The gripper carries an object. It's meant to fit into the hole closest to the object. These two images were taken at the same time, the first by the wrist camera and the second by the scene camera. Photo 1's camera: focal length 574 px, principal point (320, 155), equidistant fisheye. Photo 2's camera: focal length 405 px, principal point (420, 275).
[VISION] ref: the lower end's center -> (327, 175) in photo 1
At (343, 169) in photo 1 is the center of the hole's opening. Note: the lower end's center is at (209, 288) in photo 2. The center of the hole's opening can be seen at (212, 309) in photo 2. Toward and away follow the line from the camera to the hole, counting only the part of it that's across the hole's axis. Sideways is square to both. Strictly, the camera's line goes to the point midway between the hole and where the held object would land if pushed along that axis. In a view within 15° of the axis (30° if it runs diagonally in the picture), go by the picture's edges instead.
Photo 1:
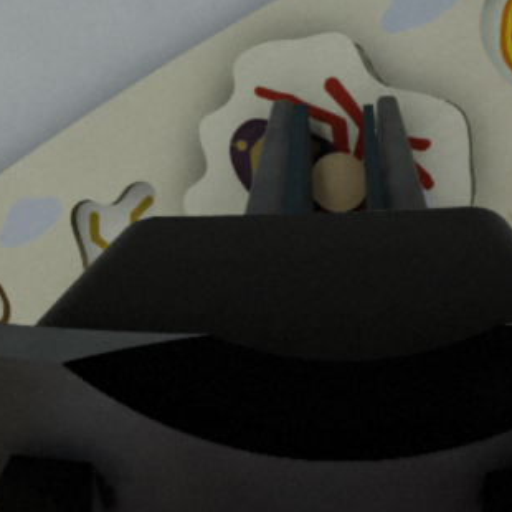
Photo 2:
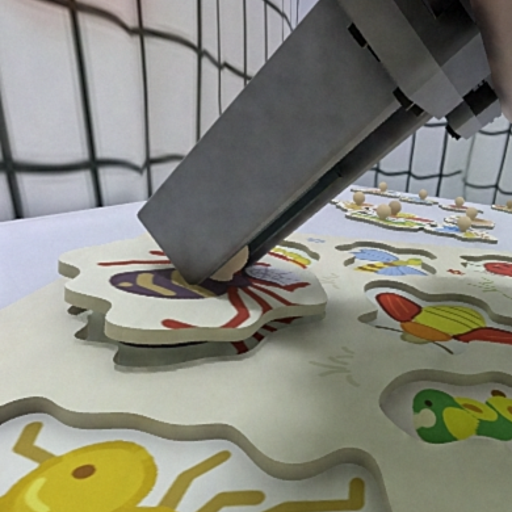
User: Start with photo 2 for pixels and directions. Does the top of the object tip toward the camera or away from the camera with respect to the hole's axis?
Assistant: toward
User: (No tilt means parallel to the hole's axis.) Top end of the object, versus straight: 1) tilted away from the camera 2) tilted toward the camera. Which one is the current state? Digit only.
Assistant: 2
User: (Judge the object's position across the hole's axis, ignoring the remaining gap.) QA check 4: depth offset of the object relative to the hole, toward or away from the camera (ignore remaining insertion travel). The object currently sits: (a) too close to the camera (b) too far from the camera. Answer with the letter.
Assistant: a
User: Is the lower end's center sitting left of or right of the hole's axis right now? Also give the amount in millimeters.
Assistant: left, 0.7 mm
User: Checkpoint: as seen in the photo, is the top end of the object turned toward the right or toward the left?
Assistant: right
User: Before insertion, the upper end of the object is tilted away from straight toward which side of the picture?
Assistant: Right
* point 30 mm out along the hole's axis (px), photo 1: (338, 156)
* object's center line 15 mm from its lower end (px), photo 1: (325, 180)
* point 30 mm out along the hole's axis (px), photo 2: (212, 206)
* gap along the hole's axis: 7.7 mm
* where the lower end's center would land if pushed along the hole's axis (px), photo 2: (209, 314)
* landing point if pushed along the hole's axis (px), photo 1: (329, 177)
